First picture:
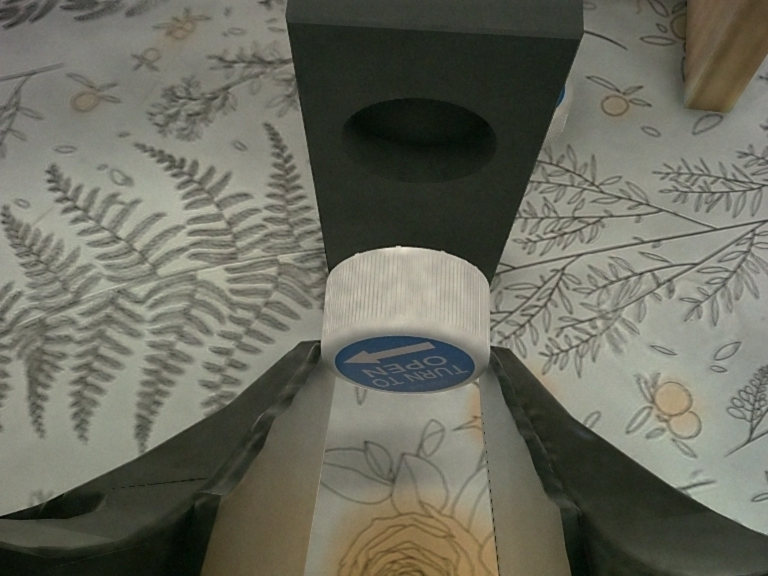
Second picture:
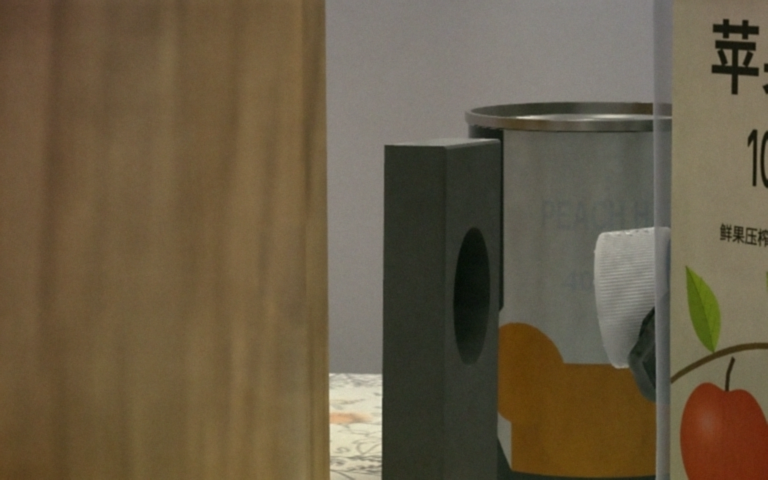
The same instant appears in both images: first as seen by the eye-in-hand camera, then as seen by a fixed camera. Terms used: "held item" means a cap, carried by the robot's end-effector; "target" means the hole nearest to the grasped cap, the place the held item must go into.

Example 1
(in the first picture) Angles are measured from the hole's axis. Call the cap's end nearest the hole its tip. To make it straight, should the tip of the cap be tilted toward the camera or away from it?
The tip should be tilted 8° toward the camera.
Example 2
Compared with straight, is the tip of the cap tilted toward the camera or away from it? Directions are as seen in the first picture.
The tip is tilted 8° away from the camera.
